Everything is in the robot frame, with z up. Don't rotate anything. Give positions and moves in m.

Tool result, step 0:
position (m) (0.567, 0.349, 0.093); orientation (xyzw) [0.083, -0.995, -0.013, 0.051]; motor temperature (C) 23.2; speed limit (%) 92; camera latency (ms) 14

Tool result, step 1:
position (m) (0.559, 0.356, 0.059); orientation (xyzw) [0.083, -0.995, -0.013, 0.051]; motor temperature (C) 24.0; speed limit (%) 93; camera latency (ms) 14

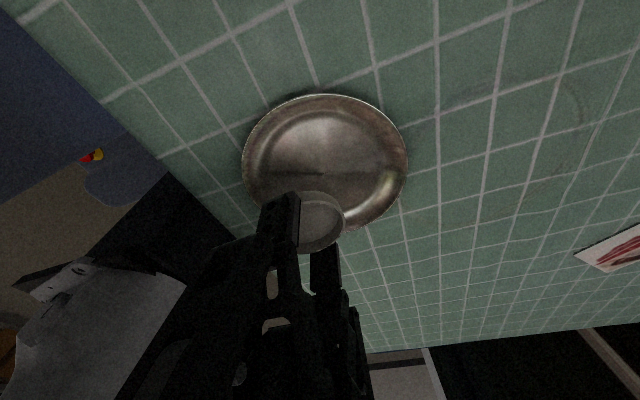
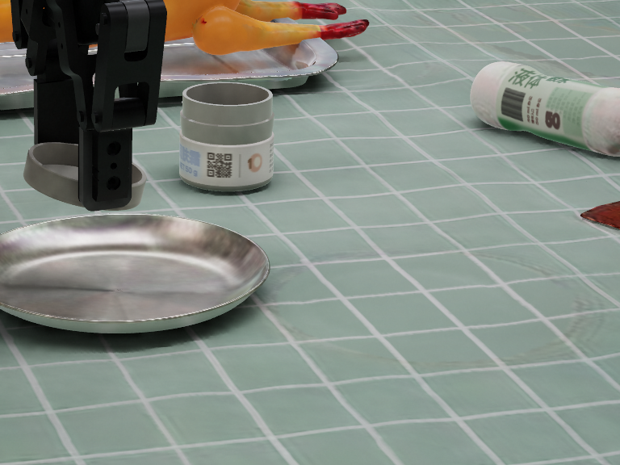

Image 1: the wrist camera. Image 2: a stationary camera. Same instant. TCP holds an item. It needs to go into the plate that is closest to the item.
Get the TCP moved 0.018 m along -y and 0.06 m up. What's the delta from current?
(0.000, -0.018, 0.060)

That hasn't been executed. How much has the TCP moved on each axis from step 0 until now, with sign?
(-0.008, 0.007, -0.034)
